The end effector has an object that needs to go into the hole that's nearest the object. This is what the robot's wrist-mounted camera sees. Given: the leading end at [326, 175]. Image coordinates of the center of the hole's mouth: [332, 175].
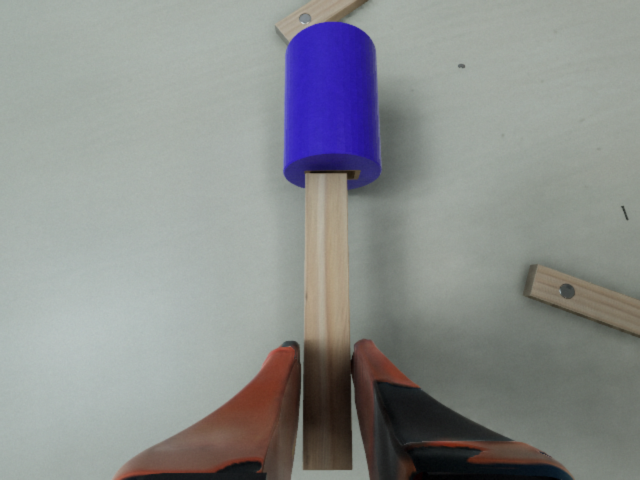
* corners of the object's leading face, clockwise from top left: [305, 172], [347, 172], [346, 178], [306, 178]
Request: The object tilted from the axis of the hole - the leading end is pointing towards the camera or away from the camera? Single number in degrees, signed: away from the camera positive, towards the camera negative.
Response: +1
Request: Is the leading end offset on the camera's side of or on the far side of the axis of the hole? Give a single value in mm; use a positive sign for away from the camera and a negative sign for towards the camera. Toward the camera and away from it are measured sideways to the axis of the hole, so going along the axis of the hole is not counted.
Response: -6
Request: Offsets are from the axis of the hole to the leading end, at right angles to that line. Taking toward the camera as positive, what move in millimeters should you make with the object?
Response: -6 mm
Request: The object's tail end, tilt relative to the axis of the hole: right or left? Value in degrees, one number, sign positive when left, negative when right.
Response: 0
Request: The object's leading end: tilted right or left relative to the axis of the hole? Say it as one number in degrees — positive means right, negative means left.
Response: 0
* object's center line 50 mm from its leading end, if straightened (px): [327, 298]
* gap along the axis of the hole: 3 mm
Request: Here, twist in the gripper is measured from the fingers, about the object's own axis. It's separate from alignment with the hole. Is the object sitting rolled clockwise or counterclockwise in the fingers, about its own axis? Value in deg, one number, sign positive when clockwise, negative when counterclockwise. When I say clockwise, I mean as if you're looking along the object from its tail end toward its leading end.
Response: -1
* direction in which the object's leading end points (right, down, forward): [0.00, -0.98, 0.19]
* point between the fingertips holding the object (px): [326, 361]
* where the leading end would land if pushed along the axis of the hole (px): [326, 169]
